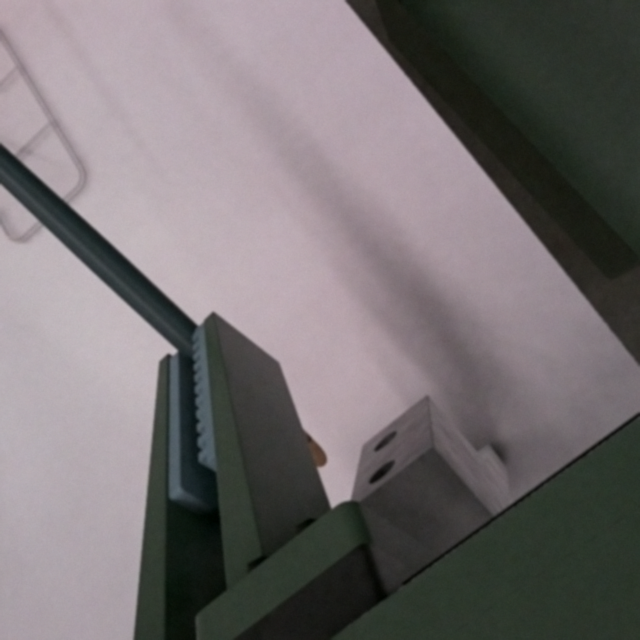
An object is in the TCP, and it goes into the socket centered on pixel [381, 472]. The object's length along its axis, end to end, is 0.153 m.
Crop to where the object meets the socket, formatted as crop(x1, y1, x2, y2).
crop(300, 440, 430, 570)
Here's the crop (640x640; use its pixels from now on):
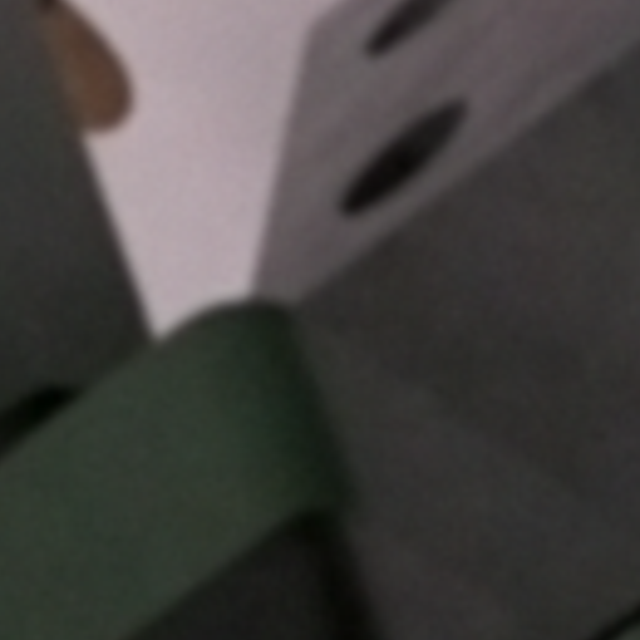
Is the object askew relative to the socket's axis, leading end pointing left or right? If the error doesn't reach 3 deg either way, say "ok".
right
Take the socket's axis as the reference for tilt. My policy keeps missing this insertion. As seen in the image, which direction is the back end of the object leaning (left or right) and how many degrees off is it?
Left, 5 degrees
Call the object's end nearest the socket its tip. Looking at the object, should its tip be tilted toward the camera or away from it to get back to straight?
toward
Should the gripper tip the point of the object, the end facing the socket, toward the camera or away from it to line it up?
Toward the camera
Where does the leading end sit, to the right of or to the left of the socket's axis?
left
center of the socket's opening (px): (403, 157)
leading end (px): (121, 125)
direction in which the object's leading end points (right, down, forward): [0.67, 0.69, 0.26]
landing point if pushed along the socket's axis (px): (266, 293)
